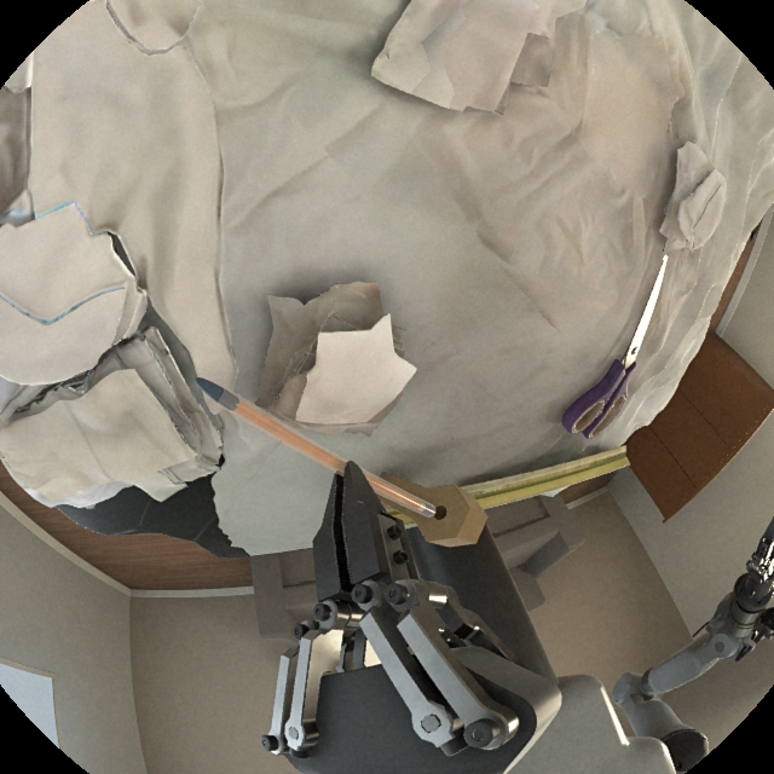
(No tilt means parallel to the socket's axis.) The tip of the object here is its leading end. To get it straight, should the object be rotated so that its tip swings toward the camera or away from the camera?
Away from the camera
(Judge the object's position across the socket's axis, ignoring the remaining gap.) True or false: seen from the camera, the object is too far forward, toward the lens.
True
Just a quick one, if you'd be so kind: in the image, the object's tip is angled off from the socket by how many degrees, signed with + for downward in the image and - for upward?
+2°
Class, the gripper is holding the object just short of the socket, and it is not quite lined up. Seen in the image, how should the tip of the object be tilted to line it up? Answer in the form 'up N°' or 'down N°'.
up 2°
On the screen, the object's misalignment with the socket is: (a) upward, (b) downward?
(b) downward
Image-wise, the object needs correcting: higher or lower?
Higher
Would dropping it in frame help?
No
